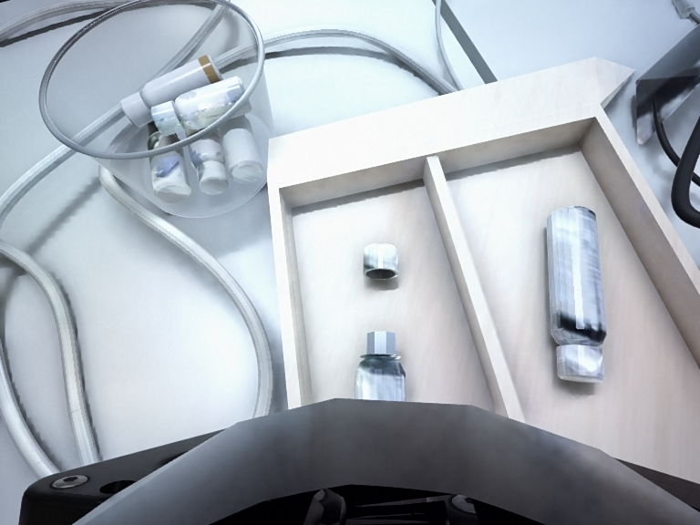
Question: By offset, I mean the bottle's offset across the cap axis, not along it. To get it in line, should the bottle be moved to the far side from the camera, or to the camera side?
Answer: To the far side from the camera, 9 mm.
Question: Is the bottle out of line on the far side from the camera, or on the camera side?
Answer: On the camera side, 9 mm.
